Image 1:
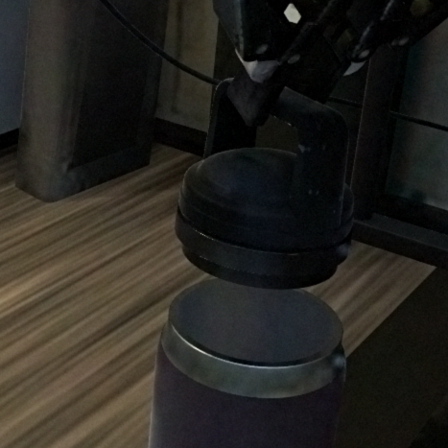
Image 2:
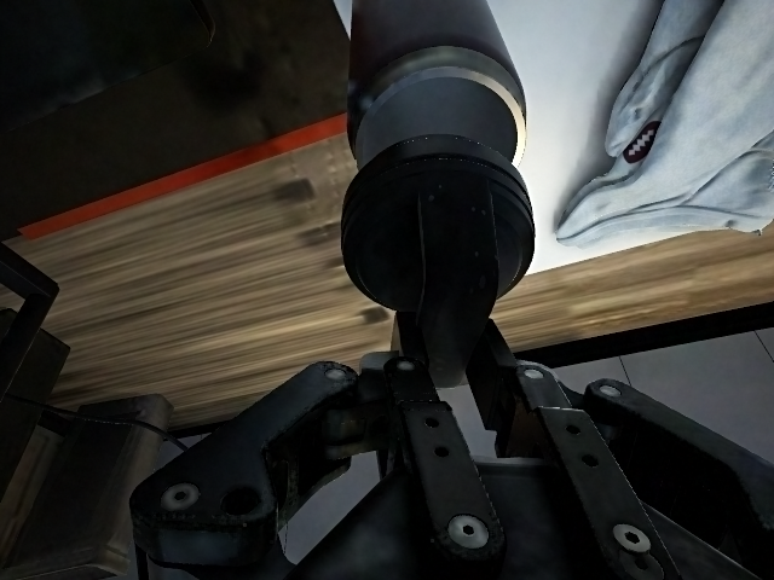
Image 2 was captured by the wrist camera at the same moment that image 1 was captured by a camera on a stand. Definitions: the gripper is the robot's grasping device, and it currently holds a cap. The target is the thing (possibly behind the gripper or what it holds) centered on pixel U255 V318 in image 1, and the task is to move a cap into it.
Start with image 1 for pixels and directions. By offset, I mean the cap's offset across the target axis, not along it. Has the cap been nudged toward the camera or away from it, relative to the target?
Away from it
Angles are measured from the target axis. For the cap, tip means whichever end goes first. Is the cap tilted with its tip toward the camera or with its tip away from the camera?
It's tilted 2° with its tip toward the camera.
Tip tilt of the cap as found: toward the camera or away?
As found, the tip is tilted 2° toward the camera.
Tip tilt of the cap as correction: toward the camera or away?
As correction, the tip should be tilted 2° away from the camera.
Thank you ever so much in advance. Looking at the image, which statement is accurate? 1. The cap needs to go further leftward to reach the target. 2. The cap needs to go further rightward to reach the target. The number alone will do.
2
